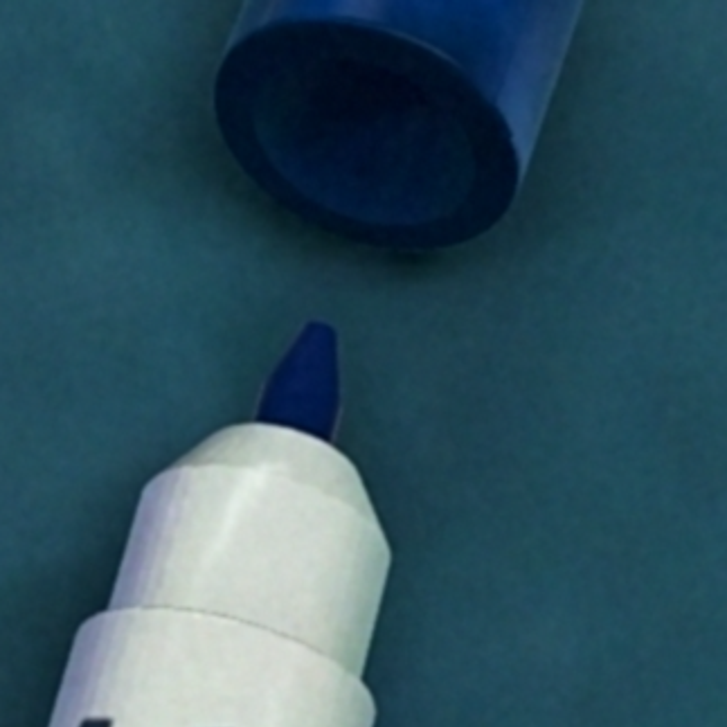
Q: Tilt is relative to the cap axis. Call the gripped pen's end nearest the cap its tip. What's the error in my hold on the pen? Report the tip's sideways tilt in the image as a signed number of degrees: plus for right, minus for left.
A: -5°
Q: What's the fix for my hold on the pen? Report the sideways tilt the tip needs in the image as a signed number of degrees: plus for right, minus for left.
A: 5°
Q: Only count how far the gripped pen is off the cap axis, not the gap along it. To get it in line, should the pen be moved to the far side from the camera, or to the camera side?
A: To the far side from the camera, 7 mm.
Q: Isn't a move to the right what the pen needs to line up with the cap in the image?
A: No
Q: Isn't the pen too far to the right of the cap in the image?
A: Yes
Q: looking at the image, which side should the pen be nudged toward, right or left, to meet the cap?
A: left
